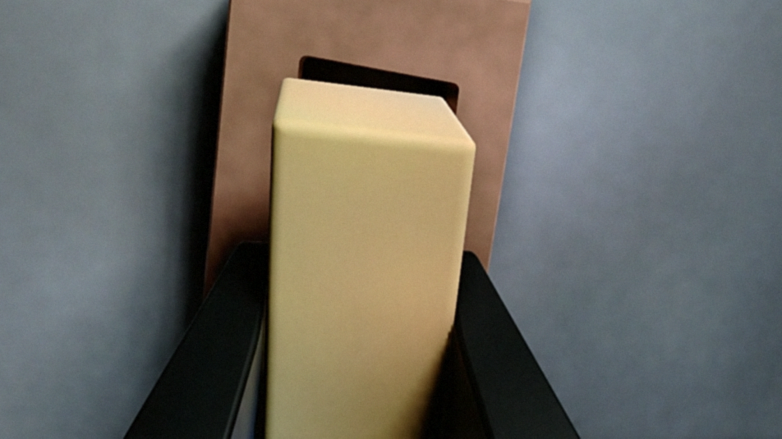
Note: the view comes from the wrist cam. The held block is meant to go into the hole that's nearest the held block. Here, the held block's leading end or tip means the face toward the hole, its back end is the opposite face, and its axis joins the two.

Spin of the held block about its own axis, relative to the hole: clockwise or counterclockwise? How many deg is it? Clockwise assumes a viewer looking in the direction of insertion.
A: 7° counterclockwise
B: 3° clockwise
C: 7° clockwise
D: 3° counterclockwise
D
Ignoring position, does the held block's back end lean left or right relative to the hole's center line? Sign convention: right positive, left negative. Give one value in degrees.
1
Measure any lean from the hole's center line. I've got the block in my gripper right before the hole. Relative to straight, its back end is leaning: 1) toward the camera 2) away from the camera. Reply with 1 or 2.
2
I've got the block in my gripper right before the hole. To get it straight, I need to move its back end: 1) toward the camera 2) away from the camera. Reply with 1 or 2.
1
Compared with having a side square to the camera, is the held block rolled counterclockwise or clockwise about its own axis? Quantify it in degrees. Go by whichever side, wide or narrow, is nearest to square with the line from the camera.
clockwise, 9°
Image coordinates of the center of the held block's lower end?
(351, 281)
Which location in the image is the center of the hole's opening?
(359, 261)
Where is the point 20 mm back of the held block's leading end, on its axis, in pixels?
(359, 359)
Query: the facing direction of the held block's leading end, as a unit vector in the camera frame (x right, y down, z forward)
[-0.10, -0.37, 0.92]
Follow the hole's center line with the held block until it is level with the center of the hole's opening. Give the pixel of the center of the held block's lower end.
(350, 260)
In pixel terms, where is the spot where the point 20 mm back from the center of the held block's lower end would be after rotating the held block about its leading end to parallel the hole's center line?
(354, 329)
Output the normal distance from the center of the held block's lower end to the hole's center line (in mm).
1.6 mm
